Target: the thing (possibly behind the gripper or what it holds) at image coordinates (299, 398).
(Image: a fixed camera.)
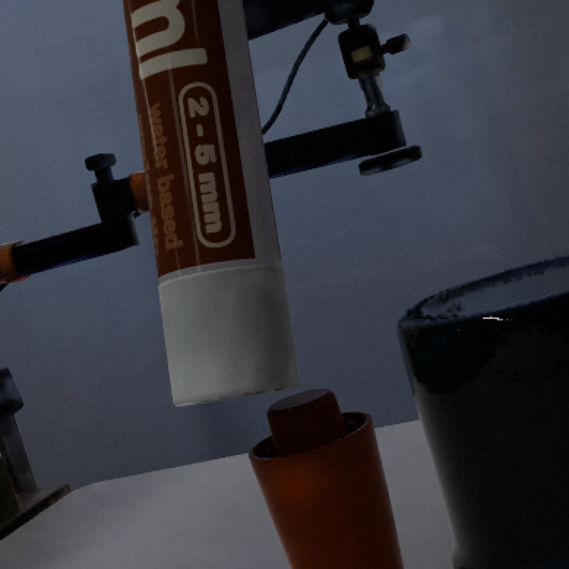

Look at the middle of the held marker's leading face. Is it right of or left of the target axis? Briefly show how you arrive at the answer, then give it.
Lower end at x=238, y=396, target at x=299, y=398
Gap along the axis ≈ 3.7 mm
Pushed straight on, it lands at x=245, y=422
Its miss has a component of 57.6 px left
Scale that way ≈ 7.26 px/mm
Offset = 57.6 / 7.26 = 7.9 mm
Final answer: left

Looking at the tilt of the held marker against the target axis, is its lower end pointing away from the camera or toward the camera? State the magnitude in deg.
toward, 12°

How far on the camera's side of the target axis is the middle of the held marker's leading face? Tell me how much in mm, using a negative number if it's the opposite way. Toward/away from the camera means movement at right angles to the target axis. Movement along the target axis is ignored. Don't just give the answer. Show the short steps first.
Lower end at x=238, y=396, target at x=299, y=398
Gap along the axis ≈ 3.7 mm
Pushed straight on, it lands at x=245, y=422
Its miss has a component of 5.9 px toward the camera
Scale that way ≈ 1.49 px/mm
Offset = 5.9 / 1.49 = 4.0 mm
Final answer: 4.0

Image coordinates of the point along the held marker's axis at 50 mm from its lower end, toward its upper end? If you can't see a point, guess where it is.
x=189, y=50

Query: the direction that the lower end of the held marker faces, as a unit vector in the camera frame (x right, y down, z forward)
[0.16, 0.97, -0.19]

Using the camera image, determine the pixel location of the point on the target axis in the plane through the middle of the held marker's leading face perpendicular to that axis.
x=291, y=374

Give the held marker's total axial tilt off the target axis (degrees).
14°

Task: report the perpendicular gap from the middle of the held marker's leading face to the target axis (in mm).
8.9 mm
